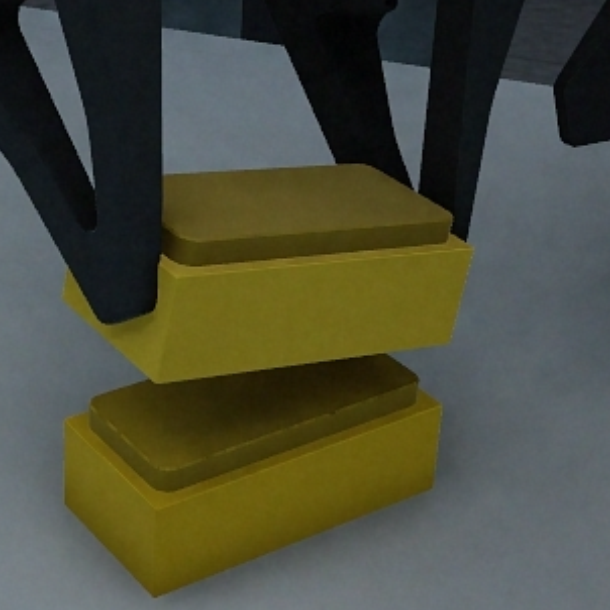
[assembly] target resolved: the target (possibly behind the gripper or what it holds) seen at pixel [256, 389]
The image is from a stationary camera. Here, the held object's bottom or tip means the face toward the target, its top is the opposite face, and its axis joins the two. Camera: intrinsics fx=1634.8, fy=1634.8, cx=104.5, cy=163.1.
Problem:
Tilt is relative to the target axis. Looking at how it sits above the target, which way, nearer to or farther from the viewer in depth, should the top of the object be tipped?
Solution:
Toward the viewer
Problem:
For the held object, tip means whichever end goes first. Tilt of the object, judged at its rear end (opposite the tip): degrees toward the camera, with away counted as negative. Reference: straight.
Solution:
-6°
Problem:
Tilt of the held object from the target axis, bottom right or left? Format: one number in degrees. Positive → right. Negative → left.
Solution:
-8
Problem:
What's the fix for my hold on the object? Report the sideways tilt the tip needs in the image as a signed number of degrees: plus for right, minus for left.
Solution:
8°
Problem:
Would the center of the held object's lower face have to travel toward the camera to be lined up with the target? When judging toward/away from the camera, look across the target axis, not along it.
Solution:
no
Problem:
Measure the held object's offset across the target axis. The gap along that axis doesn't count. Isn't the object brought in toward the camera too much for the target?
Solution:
Yes
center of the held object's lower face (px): [258, 322]
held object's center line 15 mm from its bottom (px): [274, 245]
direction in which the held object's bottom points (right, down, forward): [-0.16, 0.93, 0.34]
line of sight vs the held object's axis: 66 deg
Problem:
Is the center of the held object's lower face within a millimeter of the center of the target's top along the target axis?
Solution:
no
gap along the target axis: 16.3 mm
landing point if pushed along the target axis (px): [254, 400]
